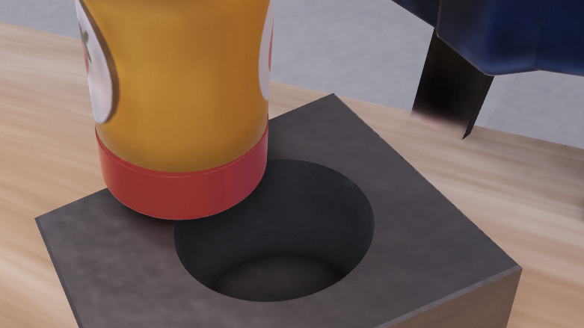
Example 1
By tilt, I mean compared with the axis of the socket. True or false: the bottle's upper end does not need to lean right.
true

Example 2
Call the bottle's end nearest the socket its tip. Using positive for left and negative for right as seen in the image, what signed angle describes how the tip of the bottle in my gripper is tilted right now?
6.6°

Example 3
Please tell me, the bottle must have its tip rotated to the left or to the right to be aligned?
To the right.

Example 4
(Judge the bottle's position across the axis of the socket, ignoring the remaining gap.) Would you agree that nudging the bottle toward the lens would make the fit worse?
No

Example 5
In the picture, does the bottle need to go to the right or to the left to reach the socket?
It needs to go to the right.

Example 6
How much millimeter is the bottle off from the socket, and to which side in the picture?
15 mm to the left
